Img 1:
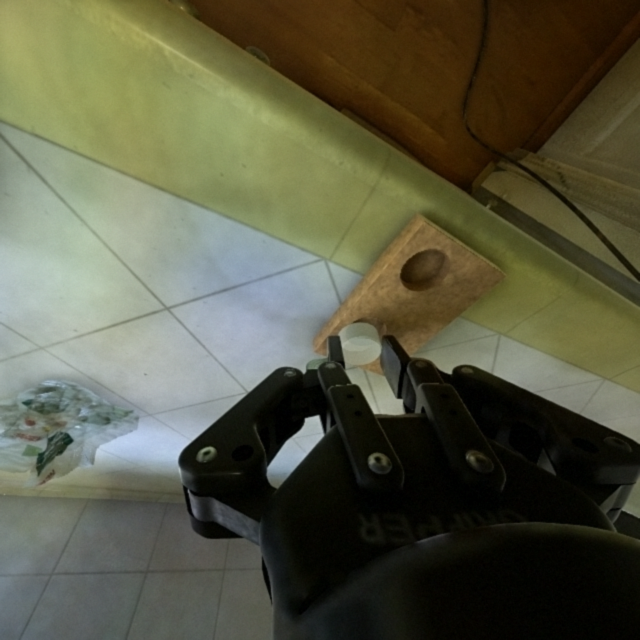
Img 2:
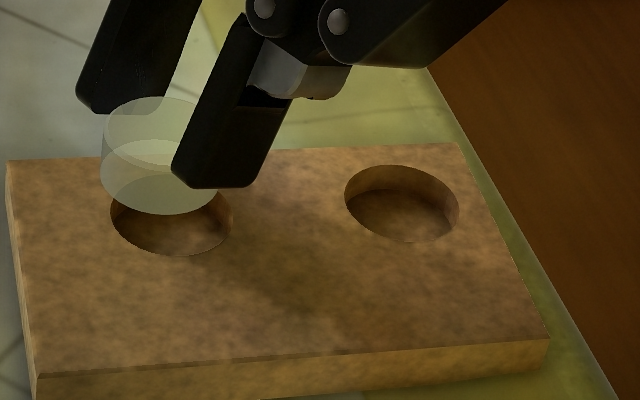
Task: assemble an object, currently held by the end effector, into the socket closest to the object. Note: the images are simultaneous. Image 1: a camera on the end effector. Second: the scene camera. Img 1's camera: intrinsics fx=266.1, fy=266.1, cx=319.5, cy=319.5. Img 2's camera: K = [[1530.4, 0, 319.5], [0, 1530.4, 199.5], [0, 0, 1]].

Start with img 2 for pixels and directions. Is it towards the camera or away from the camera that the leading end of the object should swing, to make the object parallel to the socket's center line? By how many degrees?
away, 1.4°

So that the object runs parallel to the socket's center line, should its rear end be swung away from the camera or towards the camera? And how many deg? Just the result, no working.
towards, 1.4°

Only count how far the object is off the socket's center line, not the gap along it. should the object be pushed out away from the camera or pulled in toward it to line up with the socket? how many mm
pulled in toward the camera, 5.8 mm

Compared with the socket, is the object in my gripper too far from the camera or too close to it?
It's too far from the camera.

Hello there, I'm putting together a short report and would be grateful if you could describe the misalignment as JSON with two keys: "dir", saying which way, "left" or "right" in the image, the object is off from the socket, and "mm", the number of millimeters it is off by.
{"dir": "left", "mm": 3.6}

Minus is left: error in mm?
-3.6 mm

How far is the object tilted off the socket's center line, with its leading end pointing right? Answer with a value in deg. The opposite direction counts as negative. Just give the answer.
-0.4
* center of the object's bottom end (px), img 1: [357, 337]
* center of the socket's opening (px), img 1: [366, 332]
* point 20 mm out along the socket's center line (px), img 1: [371, 355]
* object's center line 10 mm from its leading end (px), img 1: [359, 349]
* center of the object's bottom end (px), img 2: [160, 176]
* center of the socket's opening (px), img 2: [172, 214]
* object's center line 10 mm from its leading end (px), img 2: [163, 140]
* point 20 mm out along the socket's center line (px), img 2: [179, 145]
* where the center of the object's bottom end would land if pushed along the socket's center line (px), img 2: [157, 195]
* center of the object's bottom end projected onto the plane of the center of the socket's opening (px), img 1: [356, 331]
